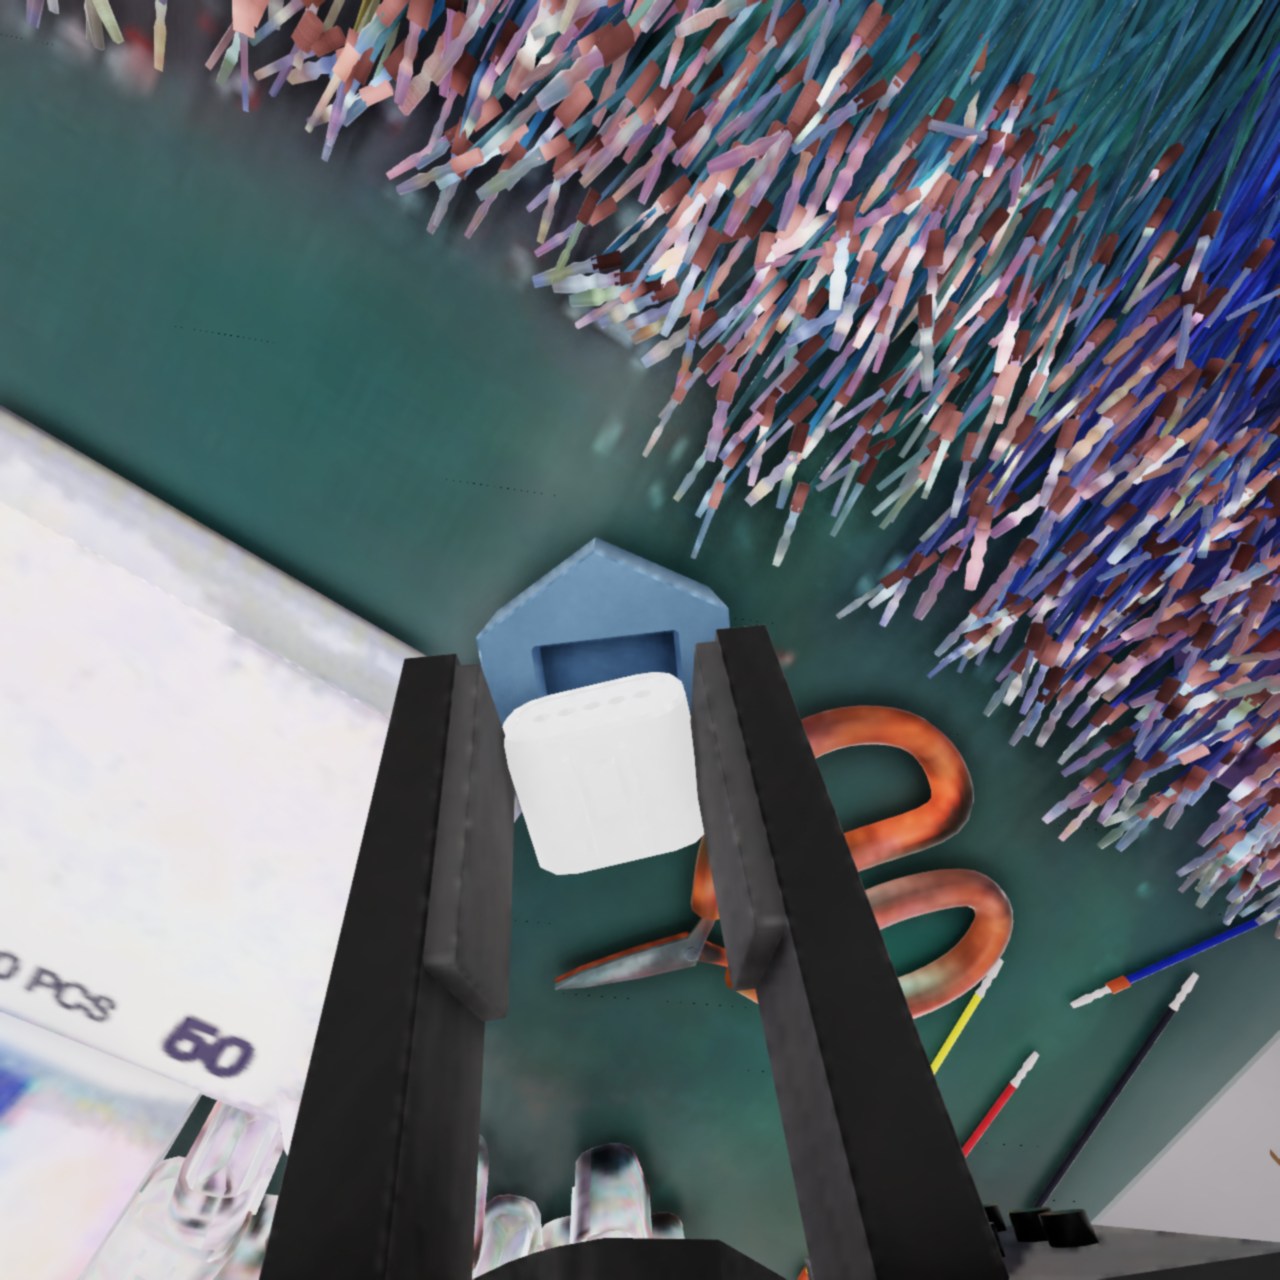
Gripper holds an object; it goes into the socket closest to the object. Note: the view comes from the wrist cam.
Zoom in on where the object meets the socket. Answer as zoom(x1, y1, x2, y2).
zoom(440, 530, 790, 880)
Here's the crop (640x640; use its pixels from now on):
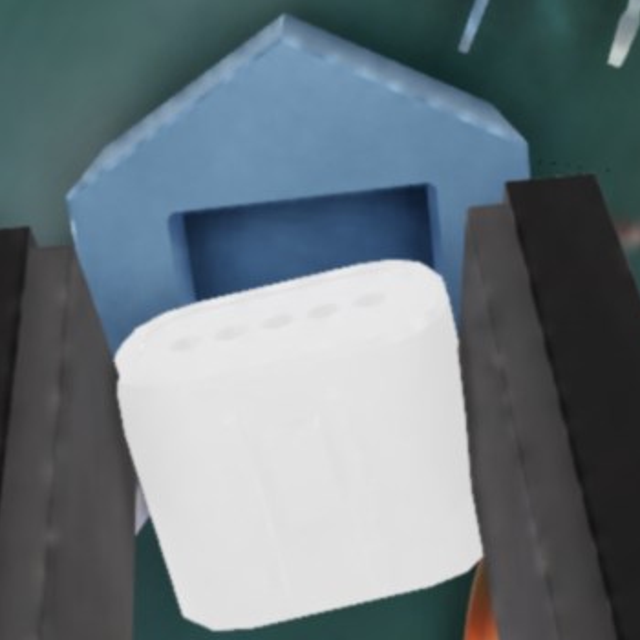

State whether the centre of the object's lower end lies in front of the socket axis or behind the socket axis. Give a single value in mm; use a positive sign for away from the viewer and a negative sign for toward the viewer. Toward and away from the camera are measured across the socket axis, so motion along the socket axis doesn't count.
2.3

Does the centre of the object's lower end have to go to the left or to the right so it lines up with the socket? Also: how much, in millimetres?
0.9 mm right

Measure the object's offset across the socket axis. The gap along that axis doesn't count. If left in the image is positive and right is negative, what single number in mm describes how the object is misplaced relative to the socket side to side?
+0.9 mm

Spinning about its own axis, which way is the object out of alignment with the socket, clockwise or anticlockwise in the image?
It's out anticlockwise.

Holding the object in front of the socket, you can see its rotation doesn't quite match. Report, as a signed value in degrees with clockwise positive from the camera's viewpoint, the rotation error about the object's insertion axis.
-7 degrees

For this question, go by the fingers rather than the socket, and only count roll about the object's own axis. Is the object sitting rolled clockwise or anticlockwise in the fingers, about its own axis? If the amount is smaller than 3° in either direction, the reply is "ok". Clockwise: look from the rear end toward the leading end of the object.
anticlockwise

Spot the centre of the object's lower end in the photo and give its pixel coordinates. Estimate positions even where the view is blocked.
(307, 389)

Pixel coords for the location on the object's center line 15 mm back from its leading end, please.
(308, 465)

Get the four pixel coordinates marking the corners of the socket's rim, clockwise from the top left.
(165, 213), (435, 181), (454, 376), (196, 408)

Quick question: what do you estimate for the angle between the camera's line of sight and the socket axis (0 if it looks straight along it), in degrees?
20

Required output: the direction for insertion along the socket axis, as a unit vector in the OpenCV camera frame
[-0.05, -0.25, 0.97]

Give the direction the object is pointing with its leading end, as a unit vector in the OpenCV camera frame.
[-0.06, -0.27, 0.96]

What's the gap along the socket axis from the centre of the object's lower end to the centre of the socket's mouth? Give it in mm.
20.2 mm

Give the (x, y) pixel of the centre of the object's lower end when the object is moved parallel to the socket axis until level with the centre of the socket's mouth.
(306, 316)
